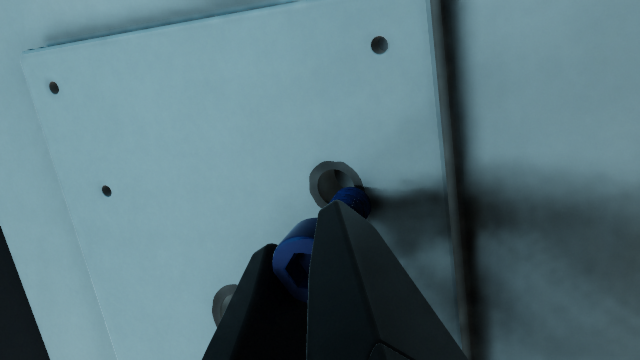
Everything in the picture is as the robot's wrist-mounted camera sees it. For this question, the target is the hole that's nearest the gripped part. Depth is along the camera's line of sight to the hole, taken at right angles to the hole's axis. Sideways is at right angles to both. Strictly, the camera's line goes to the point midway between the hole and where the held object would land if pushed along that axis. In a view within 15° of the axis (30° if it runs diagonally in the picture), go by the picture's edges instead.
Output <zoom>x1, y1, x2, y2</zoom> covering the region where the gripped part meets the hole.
<zoom>290, 160, 410, 280</zoom>
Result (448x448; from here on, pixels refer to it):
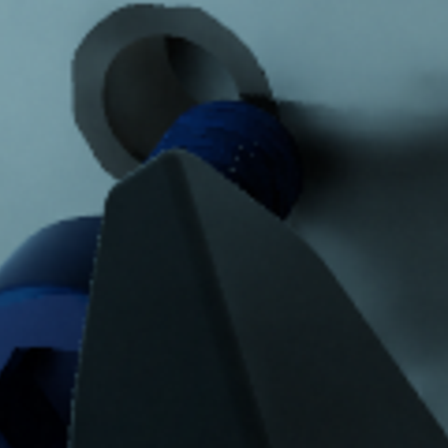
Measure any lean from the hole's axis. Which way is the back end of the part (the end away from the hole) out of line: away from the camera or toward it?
Toward it
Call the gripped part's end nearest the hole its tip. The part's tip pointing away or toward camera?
away
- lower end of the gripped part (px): [234, 164]
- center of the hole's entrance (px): [171, 106]
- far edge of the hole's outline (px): [126, 152]
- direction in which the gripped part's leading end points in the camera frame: [0.33, -0.34, 0.88]
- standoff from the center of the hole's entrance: 2.0 mm
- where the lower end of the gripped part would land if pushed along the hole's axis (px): [245, 151]
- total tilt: 4 degrees
